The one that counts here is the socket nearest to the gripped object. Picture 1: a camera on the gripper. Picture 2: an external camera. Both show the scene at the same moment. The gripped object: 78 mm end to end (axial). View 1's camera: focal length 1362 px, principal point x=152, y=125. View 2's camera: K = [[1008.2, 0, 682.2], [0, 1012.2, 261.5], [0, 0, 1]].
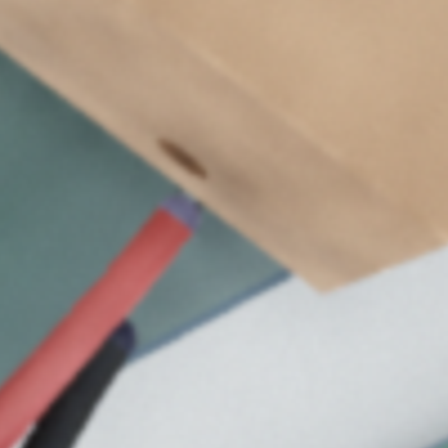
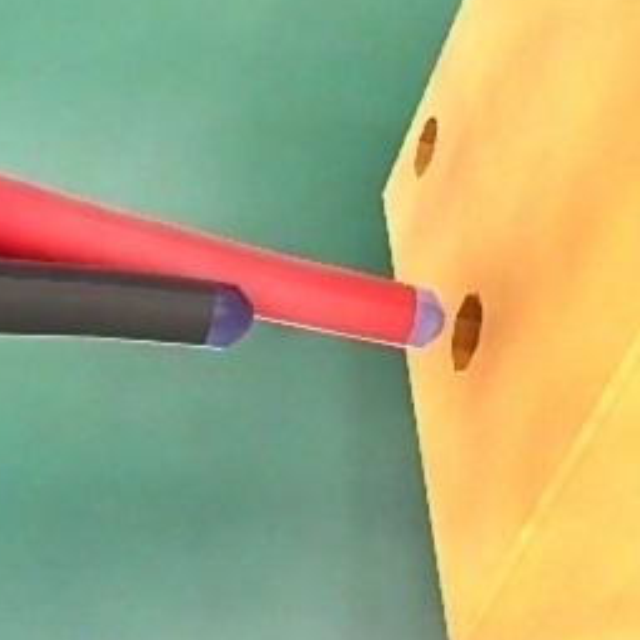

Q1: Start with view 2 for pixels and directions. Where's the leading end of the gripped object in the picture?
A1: x=442, y=322

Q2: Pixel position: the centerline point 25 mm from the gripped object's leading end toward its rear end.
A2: x=110, y=265

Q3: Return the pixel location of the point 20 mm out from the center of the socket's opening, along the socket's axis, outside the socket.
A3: x=234, y=286

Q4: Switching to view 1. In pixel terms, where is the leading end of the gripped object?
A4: x=190, y=200

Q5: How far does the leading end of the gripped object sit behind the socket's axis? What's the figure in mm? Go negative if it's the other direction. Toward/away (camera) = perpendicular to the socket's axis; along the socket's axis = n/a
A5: -3.3

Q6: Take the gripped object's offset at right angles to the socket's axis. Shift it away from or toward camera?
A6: Away

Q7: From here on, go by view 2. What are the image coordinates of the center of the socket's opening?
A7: x=466, y=331

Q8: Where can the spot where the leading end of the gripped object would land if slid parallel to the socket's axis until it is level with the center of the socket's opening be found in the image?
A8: x=486, y=330

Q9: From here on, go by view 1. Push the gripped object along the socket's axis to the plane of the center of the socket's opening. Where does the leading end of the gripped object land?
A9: x=211, y=172

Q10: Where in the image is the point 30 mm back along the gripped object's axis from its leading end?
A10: x=29, y=417

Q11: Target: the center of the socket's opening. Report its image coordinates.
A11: x=182, y=158

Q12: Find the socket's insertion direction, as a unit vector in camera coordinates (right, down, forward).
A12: [0.60, -0.77, 0.24]

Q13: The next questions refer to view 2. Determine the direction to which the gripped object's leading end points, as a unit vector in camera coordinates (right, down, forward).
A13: [0.84, 0.19, 0.51]

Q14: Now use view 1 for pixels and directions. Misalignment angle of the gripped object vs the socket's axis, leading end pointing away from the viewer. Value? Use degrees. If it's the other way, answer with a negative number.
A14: -1
